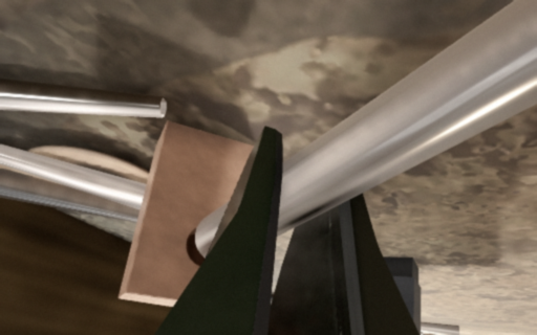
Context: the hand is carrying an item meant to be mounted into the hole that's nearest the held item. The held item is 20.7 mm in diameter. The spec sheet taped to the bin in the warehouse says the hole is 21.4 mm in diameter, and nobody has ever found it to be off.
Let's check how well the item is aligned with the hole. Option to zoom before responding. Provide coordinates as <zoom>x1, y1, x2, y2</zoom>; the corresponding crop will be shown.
<zoom>140, 190, 270, 320</zoom>
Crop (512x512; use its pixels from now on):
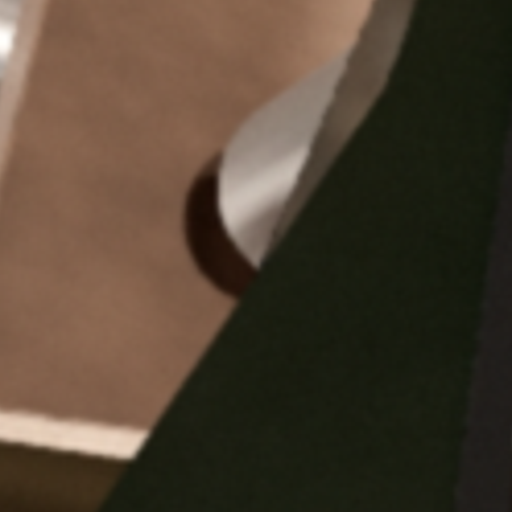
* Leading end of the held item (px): (315, 189)
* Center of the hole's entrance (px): (268, 220)
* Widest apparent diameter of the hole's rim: 170 px
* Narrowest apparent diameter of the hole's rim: 164 px
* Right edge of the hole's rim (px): (349, 226)
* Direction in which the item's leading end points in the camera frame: [-0.34, 0.30, 0.89]
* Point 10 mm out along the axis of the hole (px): (290, 205)
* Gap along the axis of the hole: 35.4 mm
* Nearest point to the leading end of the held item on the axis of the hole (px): (356, 162)
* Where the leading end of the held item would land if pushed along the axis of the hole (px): (231, 243)
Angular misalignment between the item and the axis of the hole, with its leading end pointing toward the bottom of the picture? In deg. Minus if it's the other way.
-3
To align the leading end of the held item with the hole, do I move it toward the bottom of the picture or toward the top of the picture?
Up
